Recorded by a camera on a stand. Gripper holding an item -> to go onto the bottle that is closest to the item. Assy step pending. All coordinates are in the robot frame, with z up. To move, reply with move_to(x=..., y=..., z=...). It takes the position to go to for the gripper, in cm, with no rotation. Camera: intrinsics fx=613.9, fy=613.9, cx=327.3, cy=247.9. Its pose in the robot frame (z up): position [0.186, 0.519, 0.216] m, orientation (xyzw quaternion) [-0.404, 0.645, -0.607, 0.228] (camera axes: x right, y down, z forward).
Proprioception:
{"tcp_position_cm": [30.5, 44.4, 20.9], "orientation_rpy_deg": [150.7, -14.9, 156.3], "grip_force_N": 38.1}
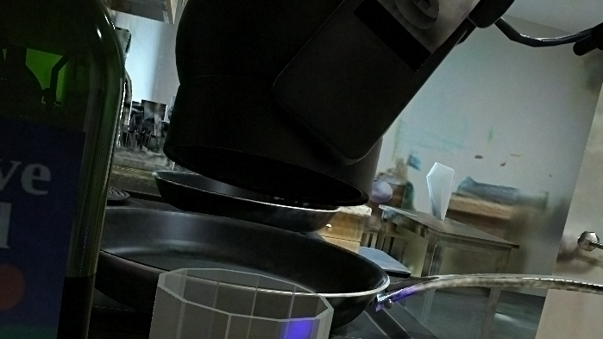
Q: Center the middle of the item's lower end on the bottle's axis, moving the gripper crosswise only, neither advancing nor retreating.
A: move_to(x=30.5, y=44.4, z=20.9)
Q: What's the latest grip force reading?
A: 38.1 N
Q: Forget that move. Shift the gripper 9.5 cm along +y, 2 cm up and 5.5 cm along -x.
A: move_to(x=25.0, y=53.9, z=22.9)
